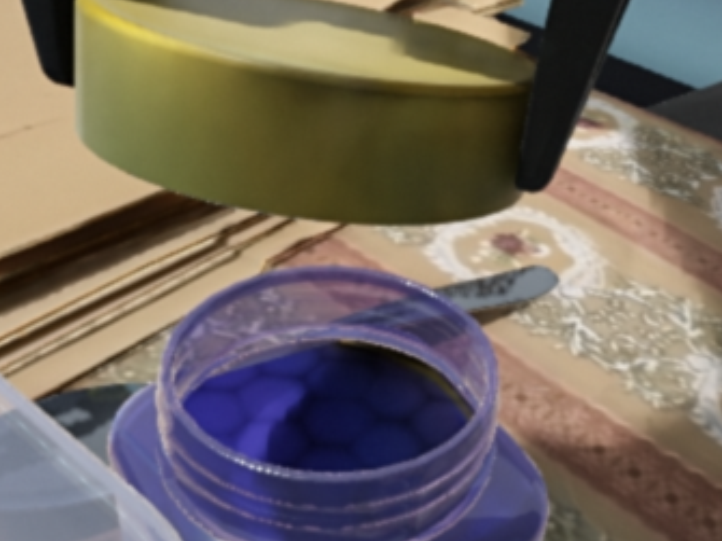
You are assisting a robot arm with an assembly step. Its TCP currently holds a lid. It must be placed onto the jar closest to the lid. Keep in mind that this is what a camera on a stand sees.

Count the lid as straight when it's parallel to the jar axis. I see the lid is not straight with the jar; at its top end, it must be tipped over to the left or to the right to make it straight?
It must be tipped to the left.

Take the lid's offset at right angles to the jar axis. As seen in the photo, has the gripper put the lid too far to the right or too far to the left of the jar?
It has put it too far to the left.

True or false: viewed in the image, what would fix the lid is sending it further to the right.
True

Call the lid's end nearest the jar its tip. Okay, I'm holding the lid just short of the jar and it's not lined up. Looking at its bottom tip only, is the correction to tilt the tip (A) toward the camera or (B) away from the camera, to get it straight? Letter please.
B

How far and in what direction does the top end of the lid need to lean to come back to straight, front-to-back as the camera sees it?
12° toward the camera
